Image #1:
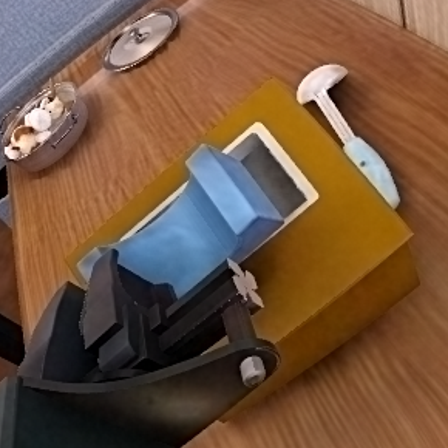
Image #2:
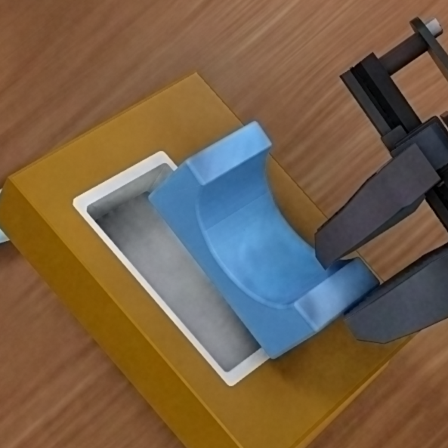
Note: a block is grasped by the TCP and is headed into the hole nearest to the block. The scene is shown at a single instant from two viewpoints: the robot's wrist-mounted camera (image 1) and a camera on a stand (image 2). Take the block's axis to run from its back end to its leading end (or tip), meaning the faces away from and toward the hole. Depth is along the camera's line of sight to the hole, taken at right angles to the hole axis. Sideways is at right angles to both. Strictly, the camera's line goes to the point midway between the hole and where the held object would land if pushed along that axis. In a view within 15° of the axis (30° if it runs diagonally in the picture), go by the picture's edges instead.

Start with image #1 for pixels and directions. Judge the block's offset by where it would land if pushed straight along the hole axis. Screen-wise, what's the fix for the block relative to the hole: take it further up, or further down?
Take it further up on the screen.
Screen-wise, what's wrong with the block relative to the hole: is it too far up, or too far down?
It's too far down on the screen.
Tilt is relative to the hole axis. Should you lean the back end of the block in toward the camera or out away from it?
toward
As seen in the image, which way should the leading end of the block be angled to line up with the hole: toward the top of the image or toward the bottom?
bottom
